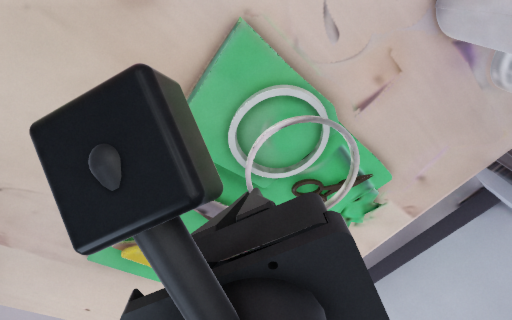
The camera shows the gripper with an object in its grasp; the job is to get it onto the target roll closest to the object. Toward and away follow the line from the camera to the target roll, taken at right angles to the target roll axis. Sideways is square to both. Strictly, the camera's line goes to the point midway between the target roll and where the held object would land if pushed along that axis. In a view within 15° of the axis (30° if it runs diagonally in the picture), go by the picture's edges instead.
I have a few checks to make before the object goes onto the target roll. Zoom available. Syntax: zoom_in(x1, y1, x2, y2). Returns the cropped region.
zoom_in(190, 40, 410, 260)
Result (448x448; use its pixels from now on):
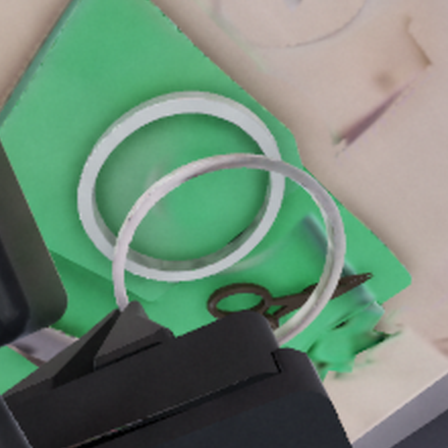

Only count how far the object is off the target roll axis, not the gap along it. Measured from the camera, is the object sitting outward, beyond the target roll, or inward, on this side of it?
Outward

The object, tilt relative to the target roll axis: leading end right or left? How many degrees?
0.7° right

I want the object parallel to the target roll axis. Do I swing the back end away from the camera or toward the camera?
Away

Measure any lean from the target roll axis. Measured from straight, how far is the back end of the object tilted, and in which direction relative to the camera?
9.6°, toward the camera
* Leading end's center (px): (225,266)
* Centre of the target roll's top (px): (183,199)
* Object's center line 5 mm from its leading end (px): (228,272)
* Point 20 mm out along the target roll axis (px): (193,224)
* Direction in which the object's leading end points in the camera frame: [-0.05, -0.42, 0.90]
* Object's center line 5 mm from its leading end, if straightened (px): (229,274)
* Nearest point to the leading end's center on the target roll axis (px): (204,252)
